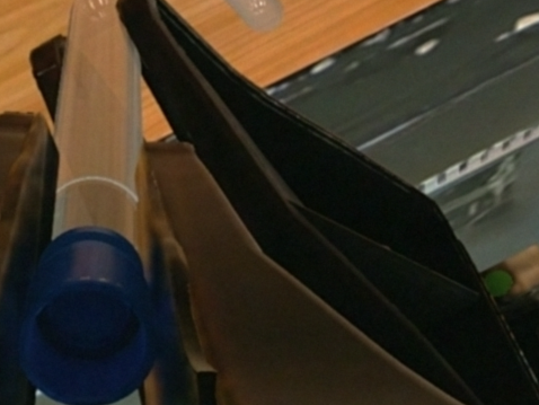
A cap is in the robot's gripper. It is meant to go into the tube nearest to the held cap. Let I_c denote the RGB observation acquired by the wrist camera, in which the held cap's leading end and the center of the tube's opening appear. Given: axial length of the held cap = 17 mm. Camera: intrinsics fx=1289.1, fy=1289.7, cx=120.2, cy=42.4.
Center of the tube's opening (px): [93, 224]
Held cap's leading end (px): [91, 269]
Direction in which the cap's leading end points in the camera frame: [0.00, -0.25, 0.97]

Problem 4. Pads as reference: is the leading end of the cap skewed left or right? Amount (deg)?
0 degrees

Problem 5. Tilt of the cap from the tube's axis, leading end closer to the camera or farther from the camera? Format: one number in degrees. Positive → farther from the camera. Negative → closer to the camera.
6

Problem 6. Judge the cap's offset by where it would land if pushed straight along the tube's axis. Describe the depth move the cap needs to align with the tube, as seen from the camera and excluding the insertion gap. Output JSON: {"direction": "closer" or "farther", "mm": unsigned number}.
{"direction": "farther", "mm": 1.6}

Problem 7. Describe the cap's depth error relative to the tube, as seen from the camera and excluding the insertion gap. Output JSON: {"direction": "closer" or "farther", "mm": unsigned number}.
{"direction": "closer", "mm": 1.6}
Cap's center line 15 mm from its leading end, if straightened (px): [86, 351]
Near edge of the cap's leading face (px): [93, 220]
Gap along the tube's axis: 12.7 mm
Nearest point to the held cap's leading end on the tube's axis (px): [90, 282]
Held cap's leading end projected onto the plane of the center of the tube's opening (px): [94, 211]
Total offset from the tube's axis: 1.6 mm
